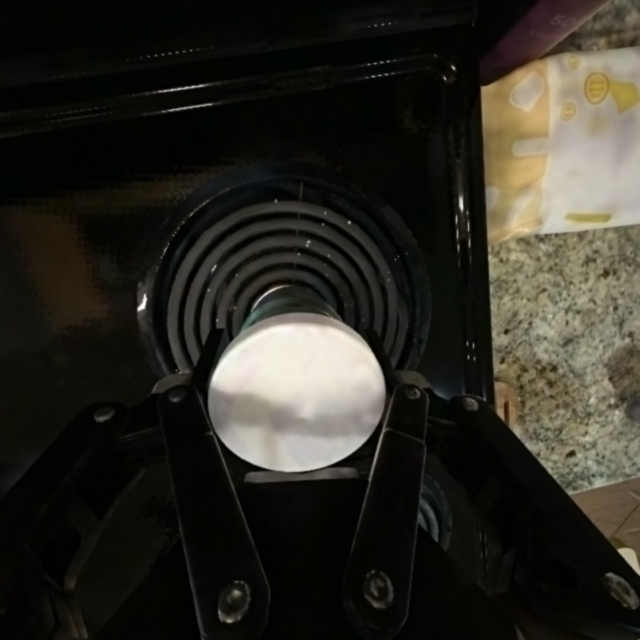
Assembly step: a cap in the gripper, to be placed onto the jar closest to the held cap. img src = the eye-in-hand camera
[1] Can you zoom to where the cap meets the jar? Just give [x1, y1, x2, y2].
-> [200, 240, 480, 520]
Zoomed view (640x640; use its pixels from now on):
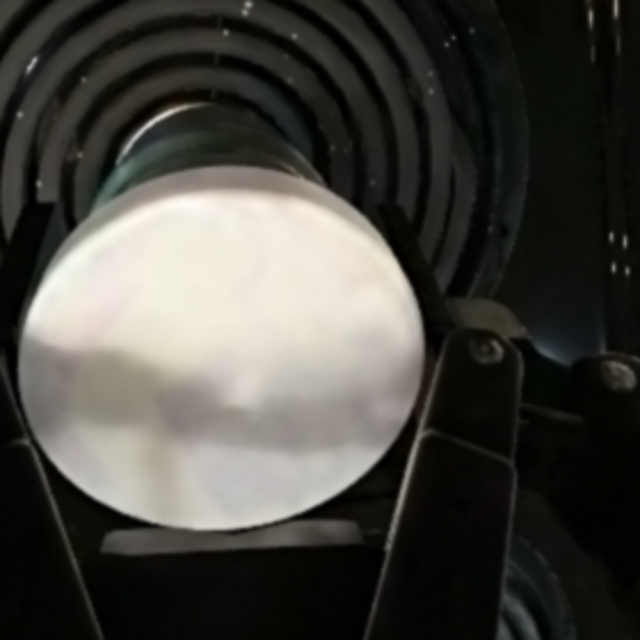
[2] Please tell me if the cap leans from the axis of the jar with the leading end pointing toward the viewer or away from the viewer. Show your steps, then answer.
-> Leading end at (224, 340)
10 mm back along its center line: (225, 375)
If it were straight, that would be at (226, 368)
The difference has a component of 7.6 px away from the viewer
At about 5.61 px/mm, that's 7.6 / 5.61 = 1.4 mm
Its rear end leans asin(1.4 / 10) = 8° that way, so its leading end points toward the viewer
=> Toward
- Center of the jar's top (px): (217, 281)
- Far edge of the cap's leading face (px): (235, 486)
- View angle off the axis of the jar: 21 degrees
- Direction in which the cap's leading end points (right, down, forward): [-0.08, -0.35, 0.93]
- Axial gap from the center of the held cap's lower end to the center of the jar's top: 29.8 mm
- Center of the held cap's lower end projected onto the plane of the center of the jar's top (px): (219, 280)
